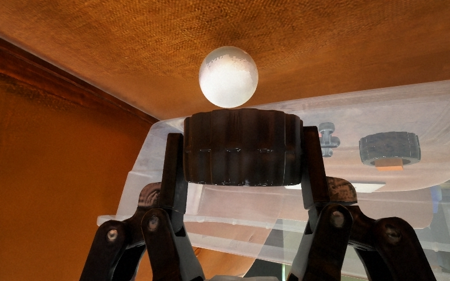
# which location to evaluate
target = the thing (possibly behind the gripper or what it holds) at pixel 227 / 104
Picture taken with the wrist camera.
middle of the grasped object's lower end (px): (242, 122)
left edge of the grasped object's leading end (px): (185, 122)
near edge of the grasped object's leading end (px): (245, 106)
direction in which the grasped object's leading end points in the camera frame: [0.02, -0.99, 0.13]
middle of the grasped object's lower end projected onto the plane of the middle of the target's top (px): (242, 97)
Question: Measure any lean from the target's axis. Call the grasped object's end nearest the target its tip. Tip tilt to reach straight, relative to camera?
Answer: 10° away from the camera.
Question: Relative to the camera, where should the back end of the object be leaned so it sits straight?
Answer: Toward the camera
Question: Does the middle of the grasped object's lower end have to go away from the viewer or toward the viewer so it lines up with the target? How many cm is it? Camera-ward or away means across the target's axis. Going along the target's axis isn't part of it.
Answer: away, 0.9 cm
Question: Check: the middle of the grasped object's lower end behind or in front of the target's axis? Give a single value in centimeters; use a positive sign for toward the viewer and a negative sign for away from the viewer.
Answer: 0.9
